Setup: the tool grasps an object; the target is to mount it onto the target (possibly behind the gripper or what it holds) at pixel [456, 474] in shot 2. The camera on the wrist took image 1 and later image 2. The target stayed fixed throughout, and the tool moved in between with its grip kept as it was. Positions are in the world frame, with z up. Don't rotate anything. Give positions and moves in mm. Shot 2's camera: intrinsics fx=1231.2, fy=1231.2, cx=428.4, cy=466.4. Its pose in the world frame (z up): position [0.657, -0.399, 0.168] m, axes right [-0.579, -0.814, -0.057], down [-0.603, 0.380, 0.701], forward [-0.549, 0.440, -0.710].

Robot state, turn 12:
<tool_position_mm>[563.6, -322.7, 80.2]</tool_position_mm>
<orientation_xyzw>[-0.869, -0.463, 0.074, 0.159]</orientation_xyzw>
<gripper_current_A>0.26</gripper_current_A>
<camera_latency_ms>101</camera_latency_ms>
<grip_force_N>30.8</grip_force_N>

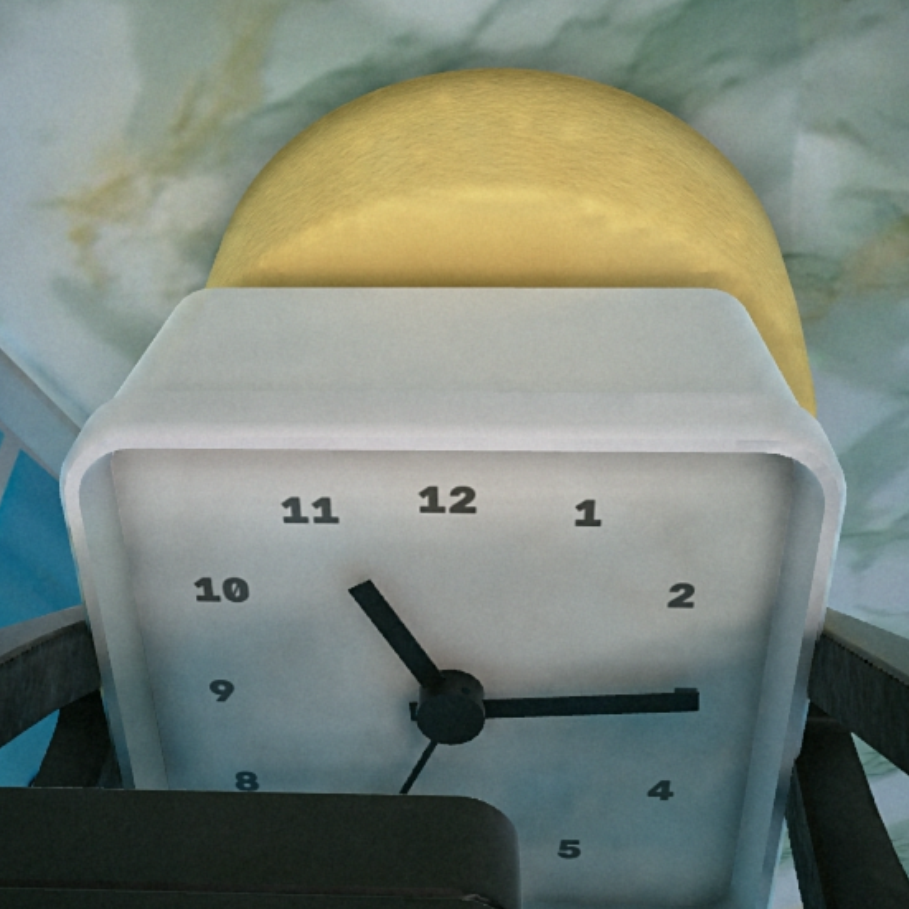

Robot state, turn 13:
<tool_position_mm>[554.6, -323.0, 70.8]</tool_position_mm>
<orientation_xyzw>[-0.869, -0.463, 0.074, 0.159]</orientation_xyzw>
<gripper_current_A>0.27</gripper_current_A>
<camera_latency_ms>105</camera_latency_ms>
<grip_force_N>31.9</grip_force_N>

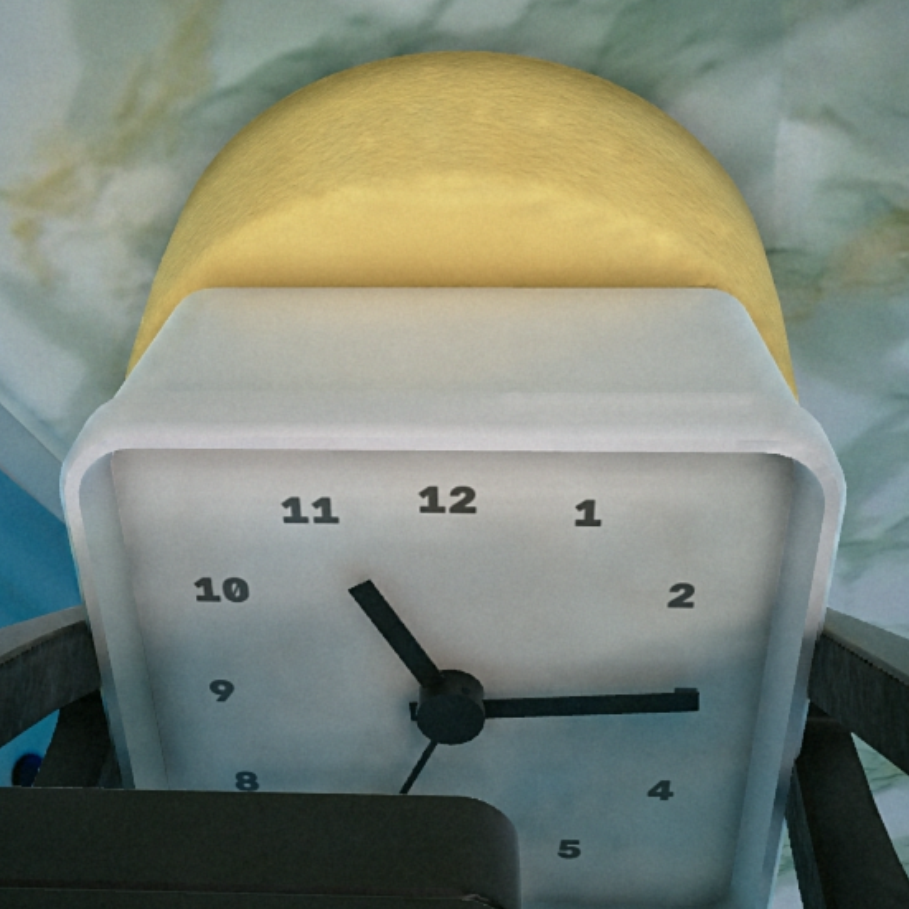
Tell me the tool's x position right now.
554.6
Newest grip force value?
31.9 N
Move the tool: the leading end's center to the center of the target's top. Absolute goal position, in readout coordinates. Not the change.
[555.8, -322.7, 60.3]
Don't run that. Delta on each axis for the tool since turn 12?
[-9.0, -0.3, -9.4]
